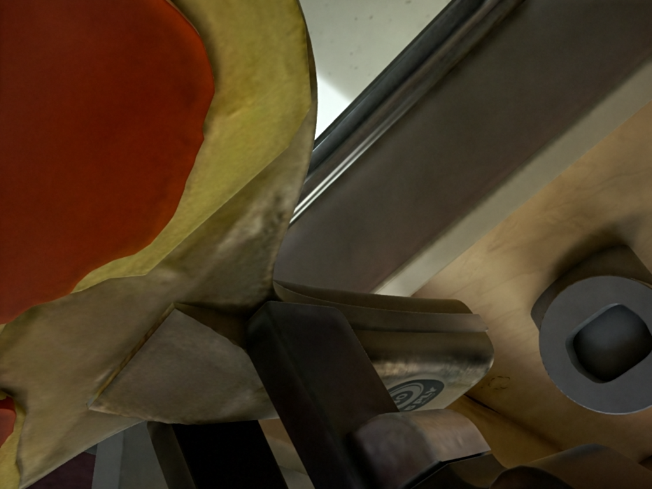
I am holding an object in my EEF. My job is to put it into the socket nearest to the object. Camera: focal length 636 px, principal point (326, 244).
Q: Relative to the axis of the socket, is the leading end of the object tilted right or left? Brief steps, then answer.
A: Leading end at (441, 357)
50 mm back along its center line: (329, 349)
If it were straight, that would be at (340, 367)
The difference has a component of 11.8 px left
At about 3.66 px/mm, that's 11.8 / 3.66 = 3.2 mm
Its tail end leans asin(3.2 / 50) = 4° that way, so its leading end points right
Answer: right

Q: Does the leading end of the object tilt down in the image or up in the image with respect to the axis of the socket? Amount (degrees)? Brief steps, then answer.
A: Leading end at (441, 357)
50 mm back along its center line: (329, 349)
If it were straight, that would be at (340, 367)
The difference has a component of 17.0 px up in the image
At about 4.54 px/mm, that's 17.0 / 4.54 = 3.7 mm
Its tail end leans asin(3.7 / 50) = 4° that way, so its leading end points down in the image
Answer: down, 4°

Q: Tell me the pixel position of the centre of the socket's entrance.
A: (607, 343)

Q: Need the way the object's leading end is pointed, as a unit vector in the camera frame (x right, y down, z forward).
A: [0.64, 0.17, 0.75]

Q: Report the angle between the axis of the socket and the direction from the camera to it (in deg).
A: 13°

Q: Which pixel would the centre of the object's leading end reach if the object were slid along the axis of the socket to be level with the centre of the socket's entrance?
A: (581, 343)
